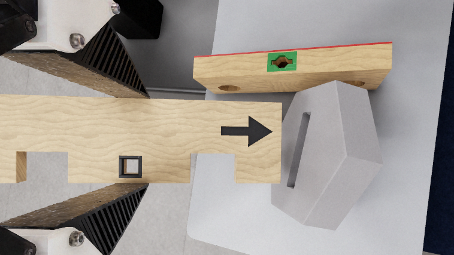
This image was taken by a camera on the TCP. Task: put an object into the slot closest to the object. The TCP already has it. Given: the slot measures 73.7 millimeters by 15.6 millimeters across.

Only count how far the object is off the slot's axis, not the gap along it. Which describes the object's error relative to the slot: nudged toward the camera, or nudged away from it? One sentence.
It's nudged toward the camera.

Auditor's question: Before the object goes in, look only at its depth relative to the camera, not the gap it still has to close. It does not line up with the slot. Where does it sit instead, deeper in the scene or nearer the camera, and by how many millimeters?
Nearer the camera, 5 mm

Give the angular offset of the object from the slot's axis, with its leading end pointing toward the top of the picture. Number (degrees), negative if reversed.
12

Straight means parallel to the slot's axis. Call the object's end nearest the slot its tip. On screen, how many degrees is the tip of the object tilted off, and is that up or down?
12°, up

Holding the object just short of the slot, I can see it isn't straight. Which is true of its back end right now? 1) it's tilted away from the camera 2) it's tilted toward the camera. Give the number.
1

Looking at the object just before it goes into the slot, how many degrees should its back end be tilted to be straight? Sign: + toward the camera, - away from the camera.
+6°

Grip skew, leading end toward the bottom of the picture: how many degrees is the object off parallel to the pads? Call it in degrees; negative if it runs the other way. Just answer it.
0

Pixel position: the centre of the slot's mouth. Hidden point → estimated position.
[298, 149]

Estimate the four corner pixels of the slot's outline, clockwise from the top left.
[303, 112], [311, 111], [293, 189], [286, 186]

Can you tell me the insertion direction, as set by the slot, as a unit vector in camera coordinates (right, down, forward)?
[0.95, 0.22, 0.22]

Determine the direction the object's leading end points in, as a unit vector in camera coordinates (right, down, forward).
[1.00, 0.01, 0.10]

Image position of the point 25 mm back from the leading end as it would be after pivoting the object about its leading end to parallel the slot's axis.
[253, 137]

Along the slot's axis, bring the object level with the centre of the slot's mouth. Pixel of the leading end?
[301, 148]

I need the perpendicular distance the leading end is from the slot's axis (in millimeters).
5
